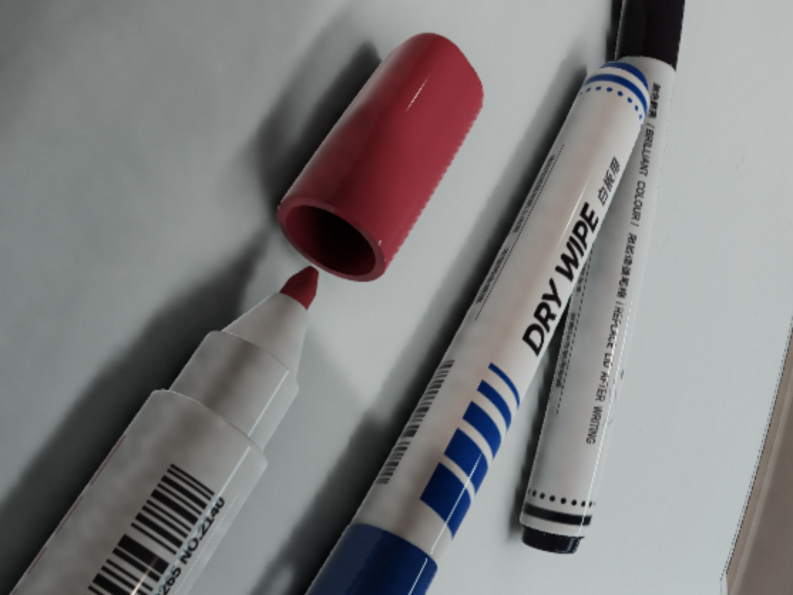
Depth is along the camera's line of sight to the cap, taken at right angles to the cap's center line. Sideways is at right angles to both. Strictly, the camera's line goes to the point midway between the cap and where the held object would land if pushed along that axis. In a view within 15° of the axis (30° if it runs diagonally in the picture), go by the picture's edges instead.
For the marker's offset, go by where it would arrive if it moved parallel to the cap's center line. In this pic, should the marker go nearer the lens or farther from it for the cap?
Nearer
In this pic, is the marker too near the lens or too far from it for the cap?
Too far
